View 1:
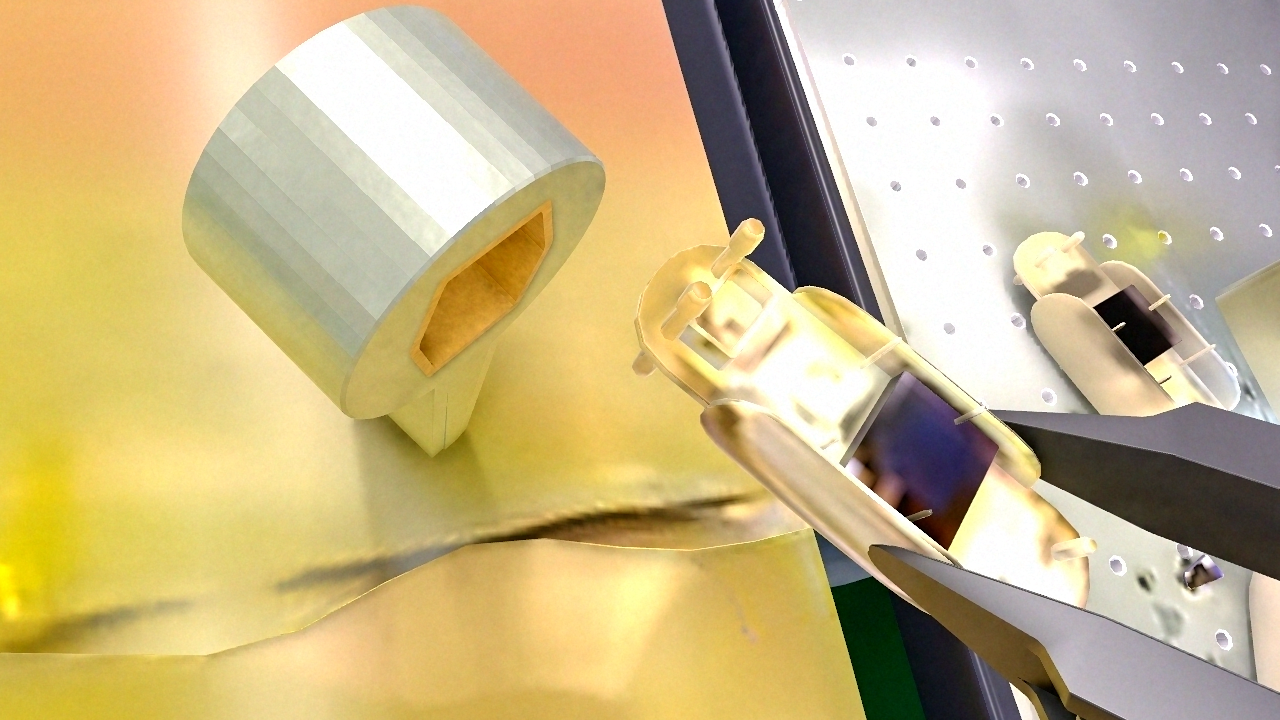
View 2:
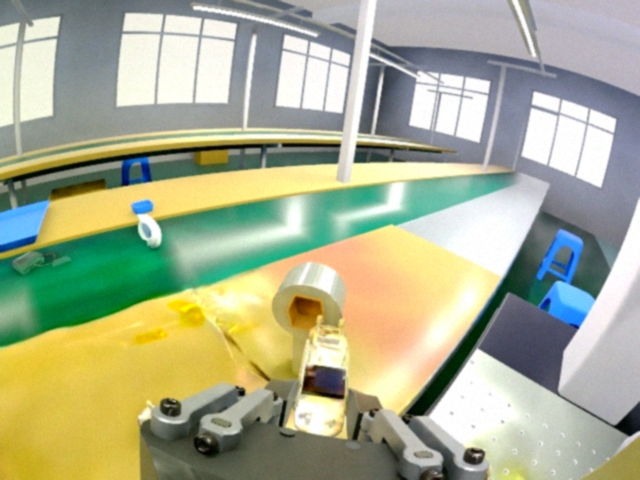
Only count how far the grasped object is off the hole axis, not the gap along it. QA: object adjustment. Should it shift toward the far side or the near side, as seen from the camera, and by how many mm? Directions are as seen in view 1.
Near side, 3 mm
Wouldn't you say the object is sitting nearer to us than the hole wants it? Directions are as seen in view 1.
No
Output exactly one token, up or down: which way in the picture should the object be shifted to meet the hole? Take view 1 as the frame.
down
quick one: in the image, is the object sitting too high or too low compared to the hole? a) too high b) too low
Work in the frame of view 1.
a
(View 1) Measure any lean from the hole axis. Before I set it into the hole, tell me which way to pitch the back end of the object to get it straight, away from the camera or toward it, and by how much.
Toward the camera by 4°
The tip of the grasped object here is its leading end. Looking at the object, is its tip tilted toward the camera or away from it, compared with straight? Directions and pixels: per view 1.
toward
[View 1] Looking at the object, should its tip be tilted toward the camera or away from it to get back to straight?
away
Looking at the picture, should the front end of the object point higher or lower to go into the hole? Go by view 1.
higher
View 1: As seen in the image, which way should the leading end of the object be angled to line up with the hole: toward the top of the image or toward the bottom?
top
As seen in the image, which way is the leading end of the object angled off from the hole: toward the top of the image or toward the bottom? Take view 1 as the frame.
bottom
